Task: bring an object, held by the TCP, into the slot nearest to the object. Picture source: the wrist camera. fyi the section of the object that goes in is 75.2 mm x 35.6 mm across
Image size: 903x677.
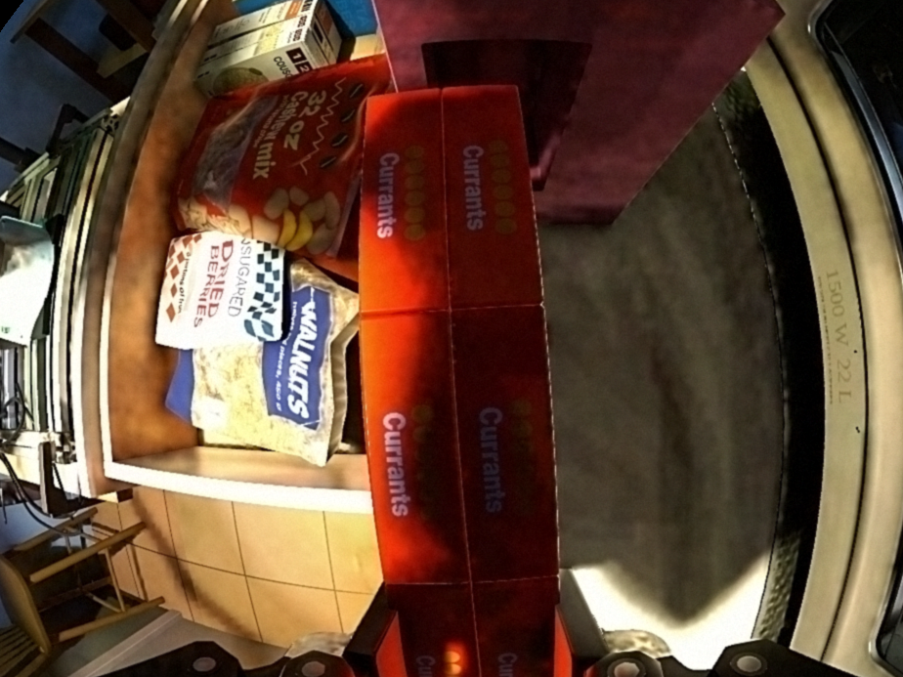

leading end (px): (451, 164)
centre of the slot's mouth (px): (500, 134)
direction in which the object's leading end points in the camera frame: [-0.06, -1.00, 0.06]
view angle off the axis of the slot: 55°
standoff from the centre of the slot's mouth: 2.2 mm
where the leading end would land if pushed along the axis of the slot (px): (450, 159)
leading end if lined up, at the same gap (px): (500, 140)
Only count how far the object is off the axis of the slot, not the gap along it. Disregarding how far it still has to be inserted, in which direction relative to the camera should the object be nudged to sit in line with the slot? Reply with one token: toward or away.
toward
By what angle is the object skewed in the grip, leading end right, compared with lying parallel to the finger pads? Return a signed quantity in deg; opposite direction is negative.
-1
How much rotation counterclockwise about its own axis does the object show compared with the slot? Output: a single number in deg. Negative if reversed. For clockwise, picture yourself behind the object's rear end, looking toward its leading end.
0
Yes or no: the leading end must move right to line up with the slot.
yes
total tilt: 0°
